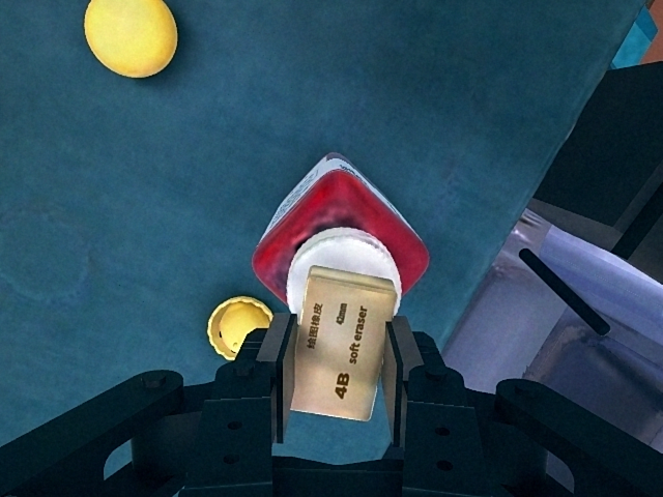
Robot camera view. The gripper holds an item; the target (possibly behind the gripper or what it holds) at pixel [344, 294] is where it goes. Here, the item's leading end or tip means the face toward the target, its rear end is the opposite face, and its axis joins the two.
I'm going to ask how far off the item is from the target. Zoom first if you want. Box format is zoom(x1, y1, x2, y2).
zoom(220, 220, 480, 480)
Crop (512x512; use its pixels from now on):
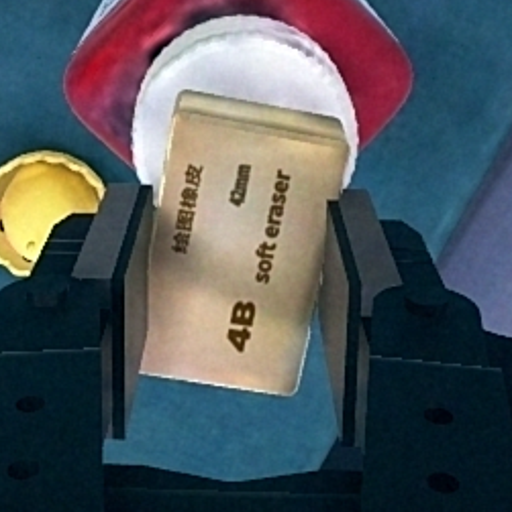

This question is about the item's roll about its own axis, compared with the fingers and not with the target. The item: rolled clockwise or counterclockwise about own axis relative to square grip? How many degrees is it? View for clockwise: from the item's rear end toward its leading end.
Clockwise, 9 degrees

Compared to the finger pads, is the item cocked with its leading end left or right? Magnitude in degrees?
0 degrees

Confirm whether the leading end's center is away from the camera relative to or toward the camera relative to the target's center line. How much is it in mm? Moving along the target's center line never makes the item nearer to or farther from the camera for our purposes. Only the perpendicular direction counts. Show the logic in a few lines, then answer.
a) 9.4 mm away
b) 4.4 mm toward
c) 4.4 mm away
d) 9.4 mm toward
Leading end at (237, 228), target at (245, 146)
Gap along the axis ≈ 12.8 mm
Pushed straight on, it lands at (235, 198)
Its miss has a component of 51.0 px away from the camera
Scale that way ≈ 5.4 px/mm
Offset = 51.0 / 5.4 = 9.4 mm
Final answer: a
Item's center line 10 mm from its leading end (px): (236, 254)
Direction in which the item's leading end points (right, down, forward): [0.02, -0.24, 0.97]
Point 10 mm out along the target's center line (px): (247, 166)
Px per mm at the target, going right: 5.8
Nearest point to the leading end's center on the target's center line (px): (248, 172)
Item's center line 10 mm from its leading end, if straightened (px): (238, 254)
